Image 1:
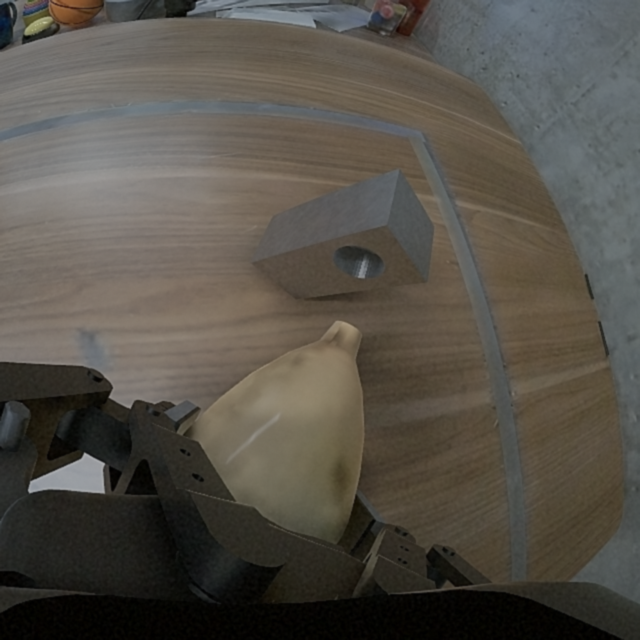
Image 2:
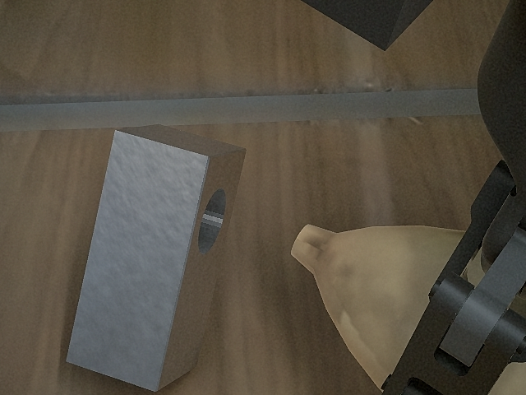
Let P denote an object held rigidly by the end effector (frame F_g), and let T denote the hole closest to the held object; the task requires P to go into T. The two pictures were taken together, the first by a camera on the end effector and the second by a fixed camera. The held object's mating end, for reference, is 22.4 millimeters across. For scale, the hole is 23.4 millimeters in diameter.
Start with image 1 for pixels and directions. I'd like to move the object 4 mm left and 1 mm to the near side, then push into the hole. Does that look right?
Not yet. Tilt the object's rear end 12° right and 5° to the near side, pivoting on its leading end. Then make that move, and push it straight in.

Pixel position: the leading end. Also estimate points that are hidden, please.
(349, 327)

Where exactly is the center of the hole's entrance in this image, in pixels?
(358, 263)

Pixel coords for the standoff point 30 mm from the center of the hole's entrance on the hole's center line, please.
(341, 323)

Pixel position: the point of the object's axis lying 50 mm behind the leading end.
(288, 439)

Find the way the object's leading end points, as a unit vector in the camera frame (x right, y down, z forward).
[0.47, -0.83, 0.28]

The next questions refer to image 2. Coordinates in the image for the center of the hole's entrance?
(212, 221)

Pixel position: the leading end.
(298, 238)

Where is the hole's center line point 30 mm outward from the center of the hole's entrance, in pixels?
(293, 245)

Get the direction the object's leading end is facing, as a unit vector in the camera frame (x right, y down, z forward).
[-0.83, -0.47, 0.29]

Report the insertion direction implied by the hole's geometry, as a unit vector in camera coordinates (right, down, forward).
[-0.92, -0.27, 0.27]

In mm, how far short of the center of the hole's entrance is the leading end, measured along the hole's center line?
30 mm

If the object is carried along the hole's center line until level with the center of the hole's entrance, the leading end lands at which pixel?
(216, 214)

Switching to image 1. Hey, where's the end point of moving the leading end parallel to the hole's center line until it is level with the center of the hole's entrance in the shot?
(366, 266)

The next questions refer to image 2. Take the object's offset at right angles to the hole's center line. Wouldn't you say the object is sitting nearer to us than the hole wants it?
No

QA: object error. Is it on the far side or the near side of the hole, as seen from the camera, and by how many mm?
Far side, 3 mm

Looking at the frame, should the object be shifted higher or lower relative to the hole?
Lower
